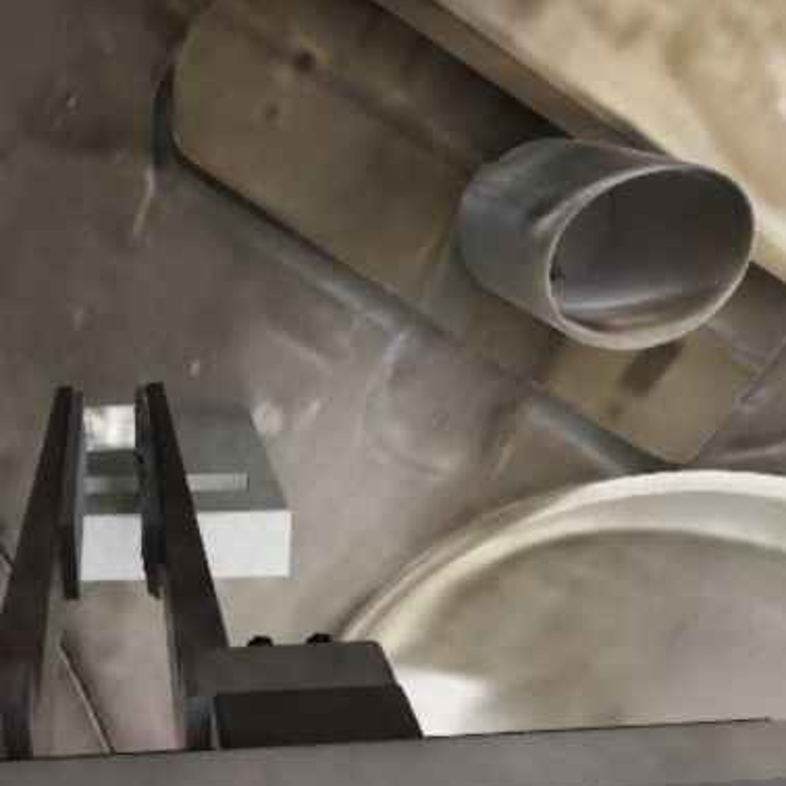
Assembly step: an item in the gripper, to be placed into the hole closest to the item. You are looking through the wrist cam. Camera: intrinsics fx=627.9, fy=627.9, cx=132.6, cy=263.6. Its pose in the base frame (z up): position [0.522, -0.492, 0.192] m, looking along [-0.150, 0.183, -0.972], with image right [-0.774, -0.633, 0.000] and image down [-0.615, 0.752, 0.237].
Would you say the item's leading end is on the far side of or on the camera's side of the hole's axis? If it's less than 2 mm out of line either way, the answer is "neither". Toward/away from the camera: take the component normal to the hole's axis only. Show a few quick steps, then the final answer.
Leading end at (112, 444), hole at (107, 484)
Gap along the axis ≈ 14.0 mm
Pushed straight in, it lands at (114, 491)
Its miss has a component of 7.2 px towards the camera
Scale that way ≈ 2.14 px/mm
Offset = 7.2 / 2.14 = 3.4 mm
Answer: Camera's side
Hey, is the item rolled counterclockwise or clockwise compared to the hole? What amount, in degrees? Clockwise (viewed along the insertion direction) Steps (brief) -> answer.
Across its leading end, its midline runs from (82, 446) to (142, 443)
Matched to the hole, that would run from (82, 445) to (142, 444)
So it's rolled about 2° counterclockwise
Answer: Counterclockwise, 2°
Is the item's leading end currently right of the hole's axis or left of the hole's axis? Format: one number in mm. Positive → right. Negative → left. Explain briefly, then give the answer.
Leading end at (112, 444), hole at (107, 484)
Gap along the axis ≈ 14.0 mm
Pushed straight in, it lands at (114, 491)
Its miss has a component of 6.7 px right
Scale that way ≈ 3.68 px/mm
Offset = 6.7 / 3.68 = 1.8 mm
Answer: 1.8
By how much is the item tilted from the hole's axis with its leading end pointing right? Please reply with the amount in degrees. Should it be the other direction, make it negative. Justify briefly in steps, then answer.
Leading end at (112, 444)
10 mm back along its center line: (110, 419)
If it were straight, that would be at (111, 410)
The difference has a component of 0.6 px left
At about 3.88 px/mm, that's 0.6 / 3.88 = 0.2 mm
Its rear end leans asin(0.2 / 10) = 1° that way, so its leading end points right
Answer: 1
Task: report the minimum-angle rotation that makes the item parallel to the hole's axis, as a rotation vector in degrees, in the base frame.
[17, 15, 0]
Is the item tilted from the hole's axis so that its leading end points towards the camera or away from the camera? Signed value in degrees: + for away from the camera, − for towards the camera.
22
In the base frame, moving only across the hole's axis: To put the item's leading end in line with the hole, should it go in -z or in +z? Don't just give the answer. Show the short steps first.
Move right ≈ -1.8 mm, along [-0.76, -0.65, -0.06]
Move away from the camera ≈ 3.4 mm, along [0.04, 0.04, -1.00]
z: -1.8 × -0.06 + 3.4 × -1.0 = -3.3 mm
Answer: -z
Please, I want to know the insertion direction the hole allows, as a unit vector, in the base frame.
[-0.65, 0.76, 0.00]
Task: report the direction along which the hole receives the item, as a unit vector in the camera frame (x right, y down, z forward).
[0.02, 0.97, 0.24]
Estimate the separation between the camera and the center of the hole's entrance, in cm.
18.3 cm
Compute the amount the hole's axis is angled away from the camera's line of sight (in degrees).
57°
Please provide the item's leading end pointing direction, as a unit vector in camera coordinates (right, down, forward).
[0.02, 0.81, 0.59]
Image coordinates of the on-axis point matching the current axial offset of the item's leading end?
(105, 438)
